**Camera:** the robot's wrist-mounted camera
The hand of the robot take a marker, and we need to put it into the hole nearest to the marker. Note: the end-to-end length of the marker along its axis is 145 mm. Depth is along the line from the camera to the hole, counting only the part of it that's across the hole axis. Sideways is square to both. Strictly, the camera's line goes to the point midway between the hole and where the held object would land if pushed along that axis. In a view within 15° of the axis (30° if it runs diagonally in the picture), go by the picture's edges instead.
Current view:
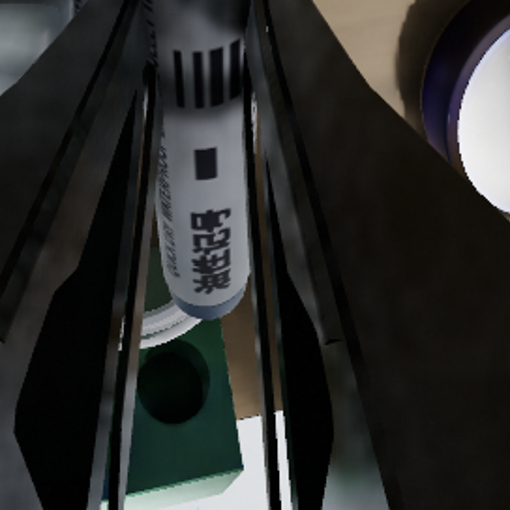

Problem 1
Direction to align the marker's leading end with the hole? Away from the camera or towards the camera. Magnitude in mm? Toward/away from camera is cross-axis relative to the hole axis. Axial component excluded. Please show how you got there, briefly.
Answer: Leading end at (207, 280), hole at (173, 380)
Gap along the axis ≈ 53.3 mm
Pushed straight in, it lands at (170, 363)
Its miss has a component of 11.5 px away from the camera
Scale that way ≈ 4.98 px/mm
Offset = 11.5 / 4.98 = 2.3 mm
=> towards, 2.3 mm

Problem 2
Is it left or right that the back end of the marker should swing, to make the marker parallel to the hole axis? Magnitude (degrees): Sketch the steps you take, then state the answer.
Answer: Leading end at (207, 280)
50 mm back along its center line: (200, 128)
If it were straight, that would be at (262, 158)
The difference has a component of 70.1 px left
At about 6.53 px/mm, that's 70.1 / 6.53 = 10.7 mm
Its back end leans asin(10.7 / 50) = 12° that way, so its leading end points right
=> right, 12°

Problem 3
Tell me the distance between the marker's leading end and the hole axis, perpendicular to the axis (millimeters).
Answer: 3.2 mm
